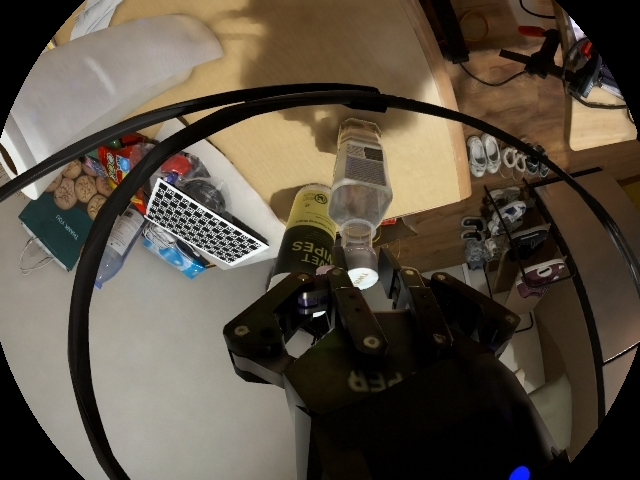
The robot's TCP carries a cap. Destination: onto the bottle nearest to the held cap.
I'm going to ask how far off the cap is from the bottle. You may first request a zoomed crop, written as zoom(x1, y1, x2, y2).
zoom(300, 220, 400, 320)
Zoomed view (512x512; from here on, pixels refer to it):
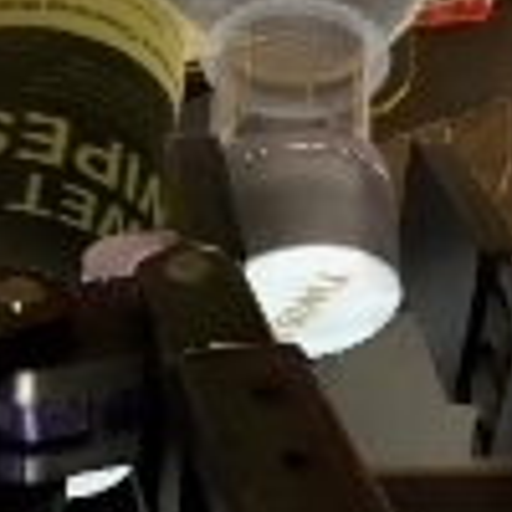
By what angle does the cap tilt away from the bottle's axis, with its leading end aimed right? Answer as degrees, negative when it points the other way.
-9
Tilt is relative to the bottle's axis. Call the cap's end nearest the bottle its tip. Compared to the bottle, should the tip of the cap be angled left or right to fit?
Right.
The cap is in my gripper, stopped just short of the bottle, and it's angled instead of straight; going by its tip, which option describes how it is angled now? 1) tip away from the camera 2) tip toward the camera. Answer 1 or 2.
1
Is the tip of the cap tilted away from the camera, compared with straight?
Yes
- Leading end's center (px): (289, 193)
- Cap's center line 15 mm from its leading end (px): (299, 270)
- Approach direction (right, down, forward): [0.14, -0.77, 0.62]
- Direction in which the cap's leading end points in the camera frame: [-0.01, -0.71, 0.70]
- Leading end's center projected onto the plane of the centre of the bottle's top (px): (291, 154)
